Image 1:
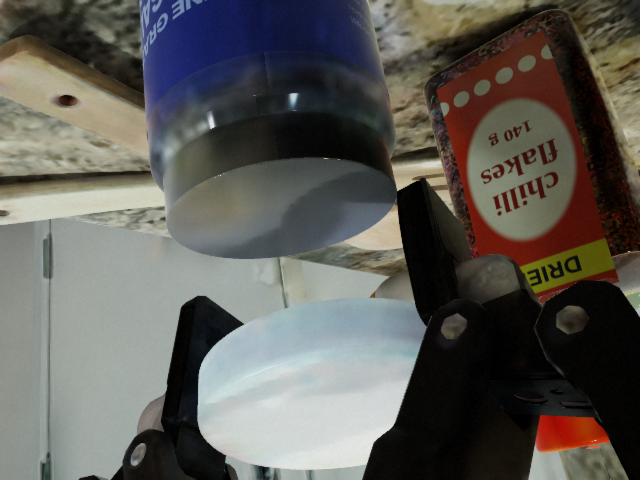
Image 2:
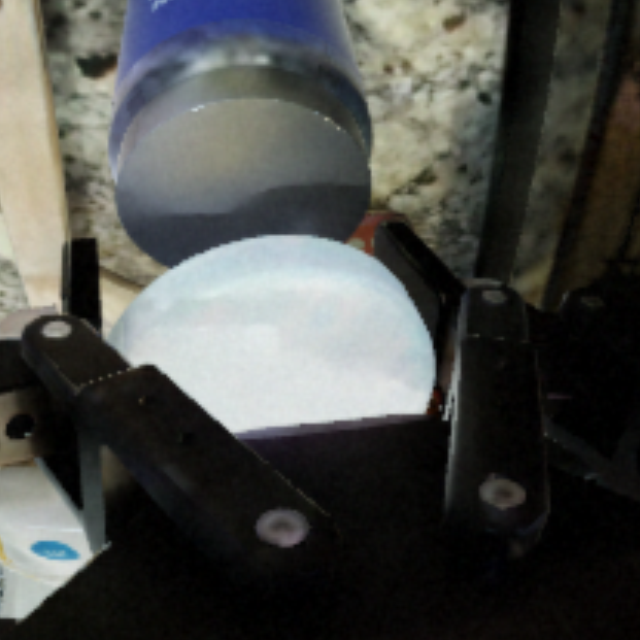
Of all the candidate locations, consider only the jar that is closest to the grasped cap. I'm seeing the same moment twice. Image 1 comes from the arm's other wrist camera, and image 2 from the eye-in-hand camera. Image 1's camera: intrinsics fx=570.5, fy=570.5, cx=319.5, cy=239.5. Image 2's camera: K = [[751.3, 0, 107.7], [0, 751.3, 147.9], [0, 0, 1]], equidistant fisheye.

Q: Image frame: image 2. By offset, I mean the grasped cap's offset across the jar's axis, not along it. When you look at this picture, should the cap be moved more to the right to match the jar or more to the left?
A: left
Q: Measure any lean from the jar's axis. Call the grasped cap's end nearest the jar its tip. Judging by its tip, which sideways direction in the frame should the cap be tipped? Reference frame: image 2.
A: Right
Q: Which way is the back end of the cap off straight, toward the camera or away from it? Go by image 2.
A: Toward the camera, by 17°.
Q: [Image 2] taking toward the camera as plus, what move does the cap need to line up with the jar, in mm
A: +9.2 mm
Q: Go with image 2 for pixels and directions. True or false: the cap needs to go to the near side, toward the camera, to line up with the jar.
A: True
